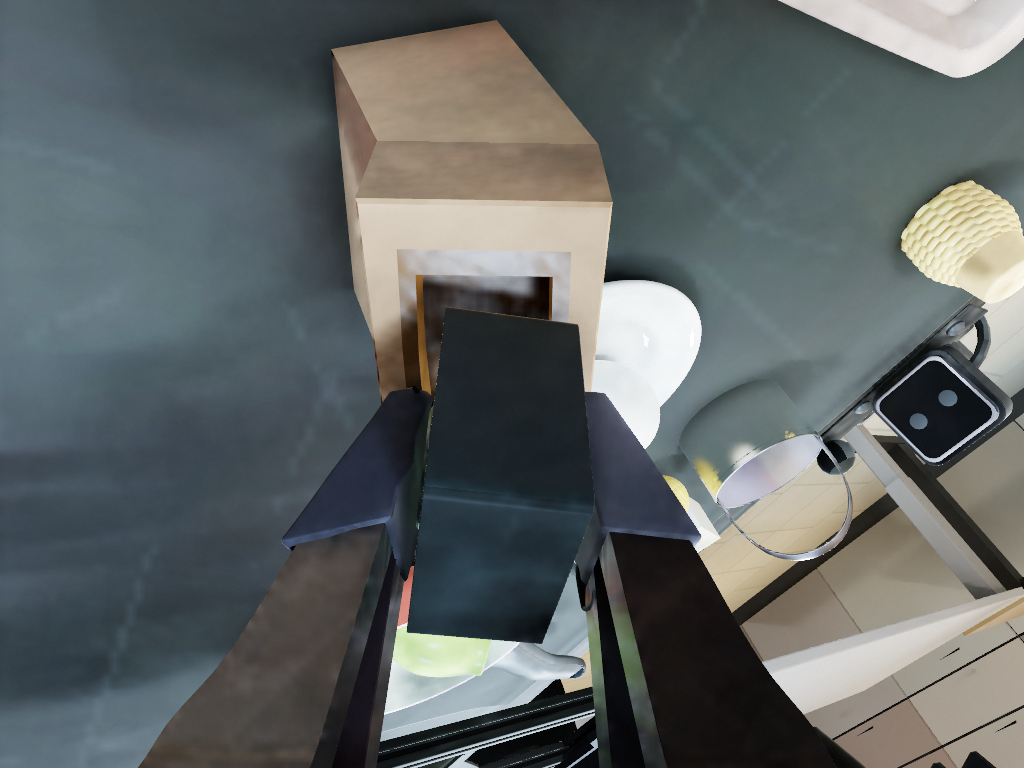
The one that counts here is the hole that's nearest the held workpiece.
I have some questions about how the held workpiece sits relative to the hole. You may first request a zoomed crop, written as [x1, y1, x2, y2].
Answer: [110, 190, 650, 730]
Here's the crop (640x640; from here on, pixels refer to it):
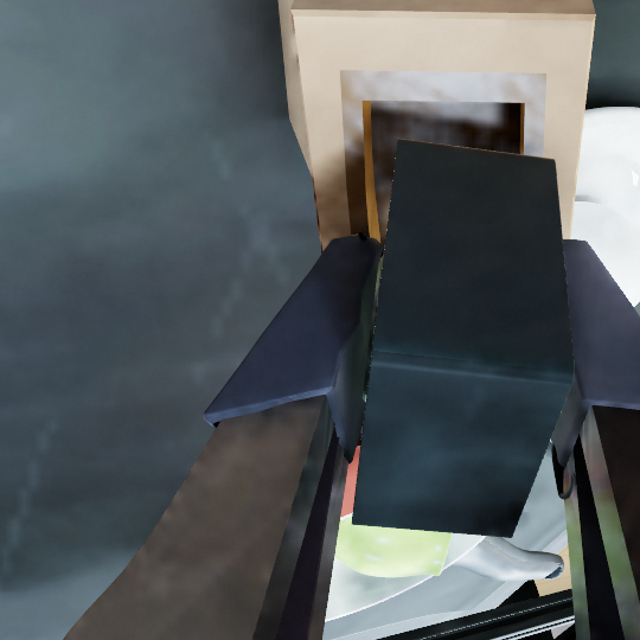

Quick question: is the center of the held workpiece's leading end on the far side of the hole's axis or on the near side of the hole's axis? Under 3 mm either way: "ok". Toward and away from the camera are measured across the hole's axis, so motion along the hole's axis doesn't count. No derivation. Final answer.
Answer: ok

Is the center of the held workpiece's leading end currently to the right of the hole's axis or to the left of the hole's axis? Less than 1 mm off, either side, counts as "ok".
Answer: Right

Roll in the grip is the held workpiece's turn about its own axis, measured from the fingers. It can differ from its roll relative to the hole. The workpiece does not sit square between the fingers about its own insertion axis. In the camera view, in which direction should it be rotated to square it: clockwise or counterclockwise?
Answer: Counterclockwise

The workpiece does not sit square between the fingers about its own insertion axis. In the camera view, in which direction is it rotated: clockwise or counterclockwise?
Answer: Clockwise

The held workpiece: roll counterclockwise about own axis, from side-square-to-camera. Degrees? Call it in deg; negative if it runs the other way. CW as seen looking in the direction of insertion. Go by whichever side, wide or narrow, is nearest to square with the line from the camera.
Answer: -7

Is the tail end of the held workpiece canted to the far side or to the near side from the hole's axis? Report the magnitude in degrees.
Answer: 4° to the far side

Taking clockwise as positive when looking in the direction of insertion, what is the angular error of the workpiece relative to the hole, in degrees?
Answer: 8°

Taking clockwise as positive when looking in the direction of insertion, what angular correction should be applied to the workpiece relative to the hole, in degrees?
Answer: -8°

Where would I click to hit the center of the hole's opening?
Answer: x=444, y=211

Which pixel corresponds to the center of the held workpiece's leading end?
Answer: x=457, y=240

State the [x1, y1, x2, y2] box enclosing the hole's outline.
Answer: [358, 100, 528, 303]

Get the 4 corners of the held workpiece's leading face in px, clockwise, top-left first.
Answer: x=398, y=132, x=554, y=153, x=505, y=328, x=376, y=314

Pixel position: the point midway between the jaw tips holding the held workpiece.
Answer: x=458, y=301

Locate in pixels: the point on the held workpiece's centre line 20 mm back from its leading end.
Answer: x=453, y=348

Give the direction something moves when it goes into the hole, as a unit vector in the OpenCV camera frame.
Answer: [0.00, -0.63, 0.77]

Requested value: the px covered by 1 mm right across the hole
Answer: 6.7

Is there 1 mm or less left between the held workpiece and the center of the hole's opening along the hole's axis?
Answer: No

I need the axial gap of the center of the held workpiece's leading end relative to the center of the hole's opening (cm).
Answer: 0.49

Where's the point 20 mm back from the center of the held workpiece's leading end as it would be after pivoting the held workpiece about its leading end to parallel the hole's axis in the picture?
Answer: x=455, y=340

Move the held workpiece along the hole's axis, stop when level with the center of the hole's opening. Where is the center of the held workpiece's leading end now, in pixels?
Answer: x=458, y=220
